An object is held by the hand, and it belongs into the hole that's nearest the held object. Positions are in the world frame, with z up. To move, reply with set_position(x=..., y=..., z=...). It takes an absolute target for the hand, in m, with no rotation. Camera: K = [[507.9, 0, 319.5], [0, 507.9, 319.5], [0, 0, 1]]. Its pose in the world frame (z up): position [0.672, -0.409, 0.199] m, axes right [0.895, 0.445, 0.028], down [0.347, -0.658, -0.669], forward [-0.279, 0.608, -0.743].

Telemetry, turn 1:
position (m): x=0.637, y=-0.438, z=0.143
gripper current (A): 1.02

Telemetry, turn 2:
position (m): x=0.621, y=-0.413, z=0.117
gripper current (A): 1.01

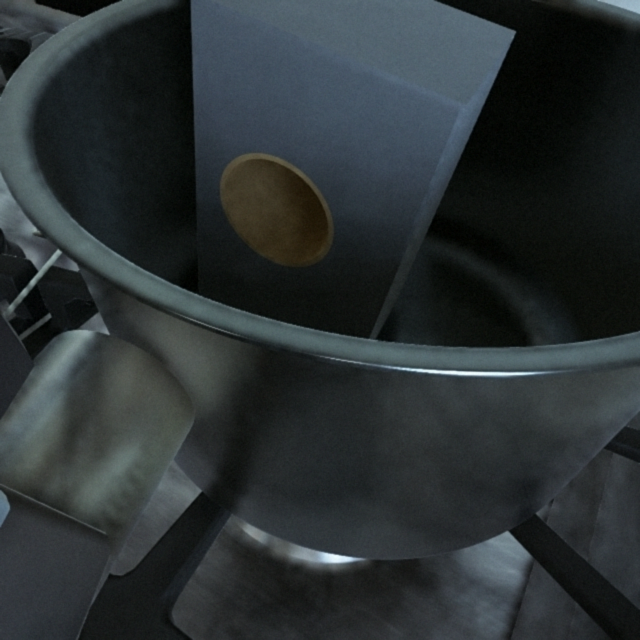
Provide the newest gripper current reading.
1.01 A
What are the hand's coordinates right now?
x=0.621, y=-0.413, z=0.117
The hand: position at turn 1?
x=0.637, y=-0.438, z=0.143
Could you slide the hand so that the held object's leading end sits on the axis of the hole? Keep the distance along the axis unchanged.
set_position(x=0.619, y=-0.413, z=0.116)
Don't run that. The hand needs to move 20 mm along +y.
set_position(x=0.621, y=-0.393, z=0.117)
